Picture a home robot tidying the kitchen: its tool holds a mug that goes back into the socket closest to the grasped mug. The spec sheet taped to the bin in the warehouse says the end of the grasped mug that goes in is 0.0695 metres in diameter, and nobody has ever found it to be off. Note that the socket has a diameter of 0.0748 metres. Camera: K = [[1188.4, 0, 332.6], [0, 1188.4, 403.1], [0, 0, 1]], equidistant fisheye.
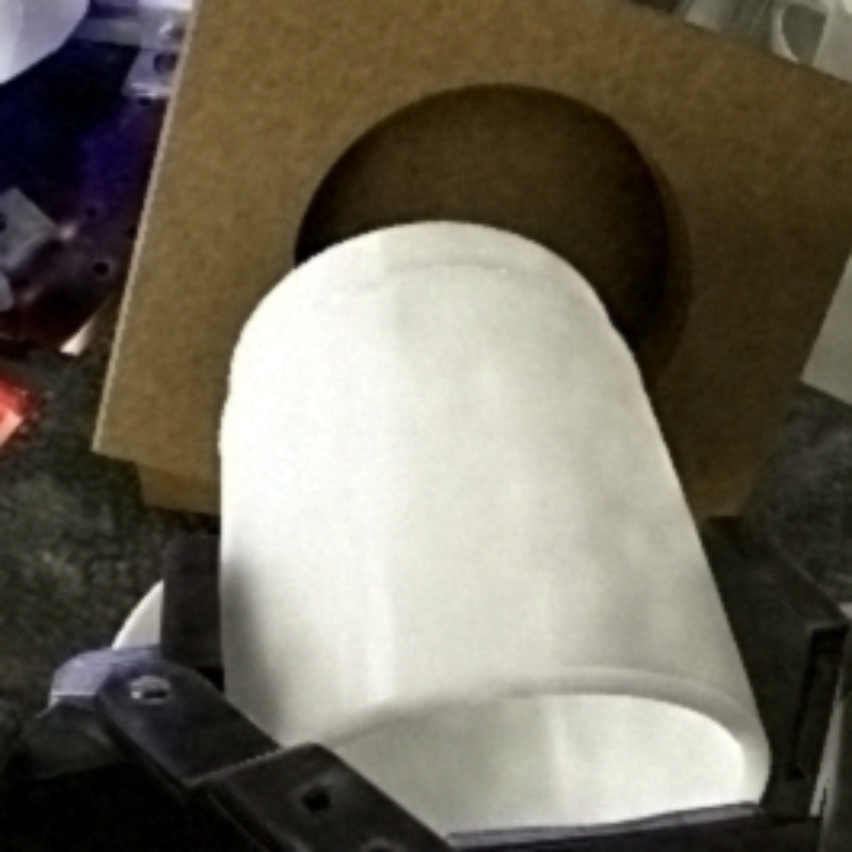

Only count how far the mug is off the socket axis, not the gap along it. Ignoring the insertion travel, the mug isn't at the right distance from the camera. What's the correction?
Bring it closer to the camera.
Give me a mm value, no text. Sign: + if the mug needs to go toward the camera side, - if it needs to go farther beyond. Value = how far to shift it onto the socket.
6.1
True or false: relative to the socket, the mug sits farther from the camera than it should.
True
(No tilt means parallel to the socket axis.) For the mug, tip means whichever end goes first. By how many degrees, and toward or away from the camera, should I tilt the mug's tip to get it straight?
19 degrees, away from the camera.
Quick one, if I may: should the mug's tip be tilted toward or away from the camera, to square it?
Away
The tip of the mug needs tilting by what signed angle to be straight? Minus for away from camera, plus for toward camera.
-19°
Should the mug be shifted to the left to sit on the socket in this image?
No
